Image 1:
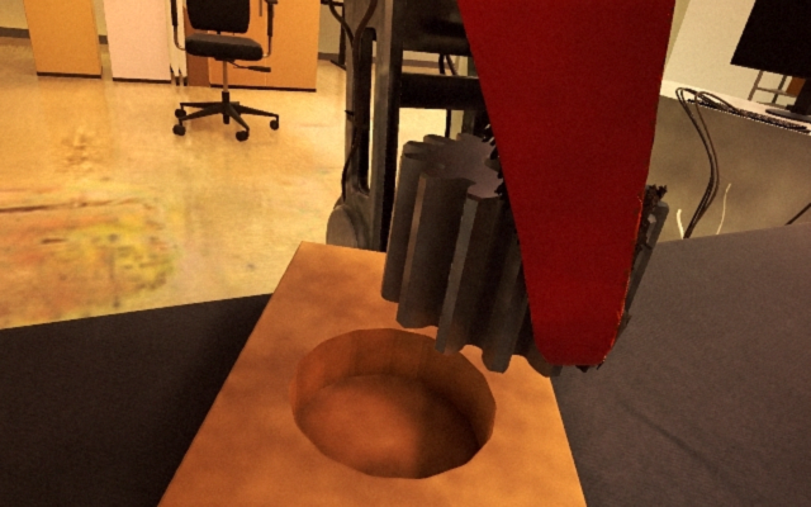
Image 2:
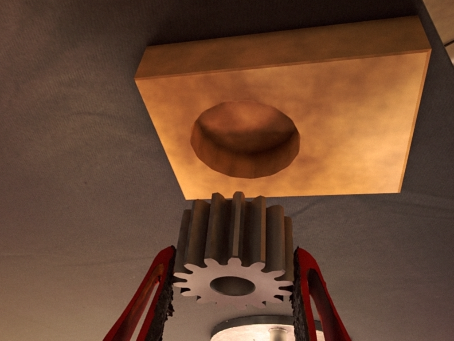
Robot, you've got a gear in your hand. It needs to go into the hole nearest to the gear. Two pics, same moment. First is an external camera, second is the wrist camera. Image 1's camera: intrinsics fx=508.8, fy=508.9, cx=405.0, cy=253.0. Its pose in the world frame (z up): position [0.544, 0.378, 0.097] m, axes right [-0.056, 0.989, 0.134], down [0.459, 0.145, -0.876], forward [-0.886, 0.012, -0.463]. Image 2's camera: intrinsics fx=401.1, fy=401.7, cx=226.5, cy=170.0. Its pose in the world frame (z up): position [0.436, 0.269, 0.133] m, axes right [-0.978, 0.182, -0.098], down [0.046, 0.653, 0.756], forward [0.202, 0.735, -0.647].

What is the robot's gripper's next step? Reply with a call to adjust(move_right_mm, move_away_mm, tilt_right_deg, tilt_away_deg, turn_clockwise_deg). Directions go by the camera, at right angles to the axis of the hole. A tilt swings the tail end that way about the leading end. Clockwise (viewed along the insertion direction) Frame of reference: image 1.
adjust(-15.8, 1.4, 0, -2, 0)
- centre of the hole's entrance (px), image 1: (394, 390)
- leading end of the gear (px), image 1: (495, 301)
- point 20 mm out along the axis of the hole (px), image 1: (406, 313)
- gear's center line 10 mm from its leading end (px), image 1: (508, 252)
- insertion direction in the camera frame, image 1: [-0.13, 0.88, 0.46]
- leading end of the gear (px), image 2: (236, 224)
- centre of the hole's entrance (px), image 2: (244, 143)
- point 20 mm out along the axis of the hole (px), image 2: (240, 182)
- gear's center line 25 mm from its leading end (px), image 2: (232, 285)
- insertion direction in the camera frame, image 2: [0.10, -0.76, 0.65]
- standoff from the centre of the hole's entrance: 2.79 cm
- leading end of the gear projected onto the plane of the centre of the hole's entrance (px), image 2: (242, 169)
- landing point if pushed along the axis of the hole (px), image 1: (466, 412)
